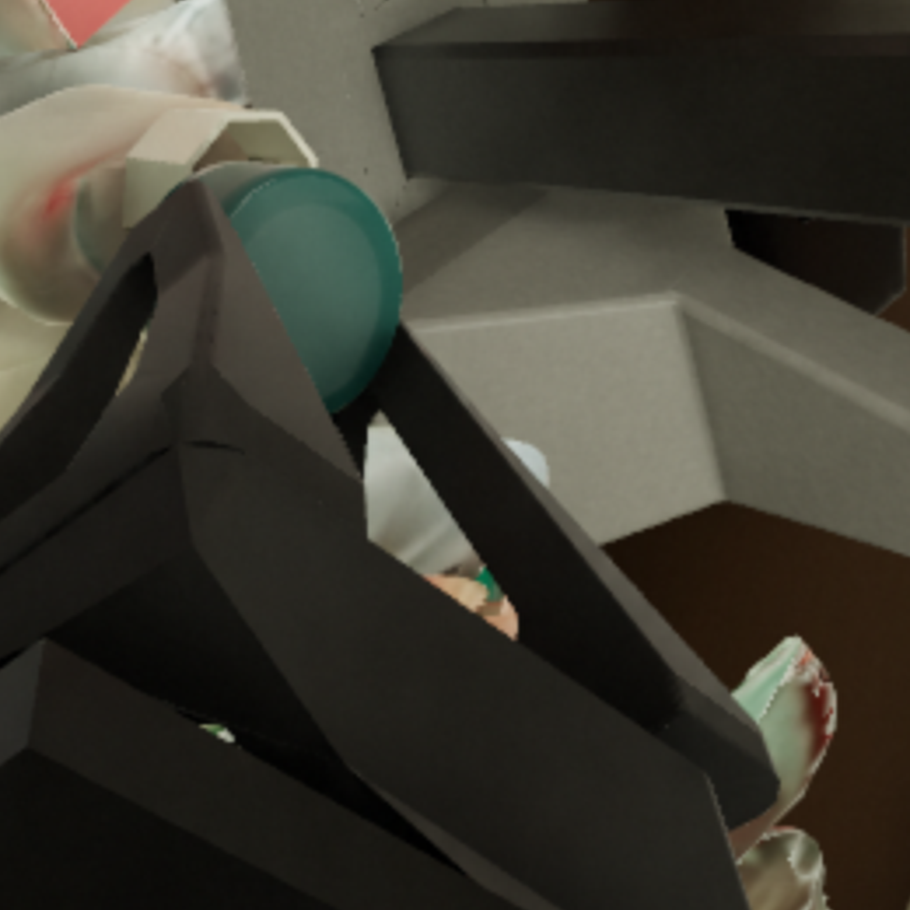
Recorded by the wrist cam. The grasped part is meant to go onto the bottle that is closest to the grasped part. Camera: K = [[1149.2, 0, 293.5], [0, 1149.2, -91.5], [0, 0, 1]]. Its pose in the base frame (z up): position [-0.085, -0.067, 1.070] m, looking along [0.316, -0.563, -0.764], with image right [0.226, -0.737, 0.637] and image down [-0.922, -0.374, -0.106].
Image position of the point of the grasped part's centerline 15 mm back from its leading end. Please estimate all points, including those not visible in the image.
(283, 288)
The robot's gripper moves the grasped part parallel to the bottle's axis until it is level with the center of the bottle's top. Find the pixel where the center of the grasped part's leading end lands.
(216, 271)
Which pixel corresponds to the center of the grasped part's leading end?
(234, 275)
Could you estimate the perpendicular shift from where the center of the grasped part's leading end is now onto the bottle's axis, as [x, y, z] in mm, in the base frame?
[12.9, -3.7, 0.0]
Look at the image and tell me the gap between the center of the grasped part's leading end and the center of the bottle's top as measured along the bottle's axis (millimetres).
5 mm
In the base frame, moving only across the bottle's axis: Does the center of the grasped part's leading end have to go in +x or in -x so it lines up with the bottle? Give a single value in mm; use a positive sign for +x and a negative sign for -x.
13
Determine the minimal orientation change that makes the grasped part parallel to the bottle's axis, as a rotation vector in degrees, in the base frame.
[8, 1, 0]
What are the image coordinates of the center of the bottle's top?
(253, 196)
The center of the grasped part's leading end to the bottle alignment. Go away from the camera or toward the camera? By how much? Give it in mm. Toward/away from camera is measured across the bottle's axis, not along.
away, 5 mm
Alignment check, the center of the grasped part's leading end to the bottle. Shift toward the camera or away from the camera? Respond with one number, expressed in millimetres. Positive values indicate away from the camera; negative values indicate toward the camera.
5
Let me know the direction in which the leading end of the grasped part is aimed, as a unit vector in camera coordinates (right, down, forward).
[-0.52, 0.14, 0.84]
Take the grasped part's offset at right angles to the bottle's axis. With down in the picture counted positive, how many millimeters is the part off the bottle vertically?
13 mm
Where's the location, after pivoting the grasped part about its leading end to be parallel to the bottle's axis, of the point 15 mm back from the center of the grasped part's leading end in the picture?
(295, 289)
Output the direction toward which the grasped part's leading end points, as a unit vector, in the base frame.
[0.02, -0.14, -0.99]
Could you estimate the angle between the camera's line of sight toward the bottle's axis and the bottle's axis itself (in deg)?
38°
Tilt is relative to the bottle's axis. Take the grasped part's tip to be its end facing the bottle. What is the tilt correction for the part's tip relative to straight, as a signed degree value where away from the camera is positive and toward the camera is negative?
-8°
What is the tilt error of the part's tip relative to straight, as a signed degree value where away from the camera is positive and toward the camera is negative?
+8°
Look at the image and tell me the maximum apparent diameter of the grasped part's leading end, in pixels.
236 px
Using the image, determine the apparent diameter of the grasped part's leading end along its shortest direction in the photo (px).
194 px
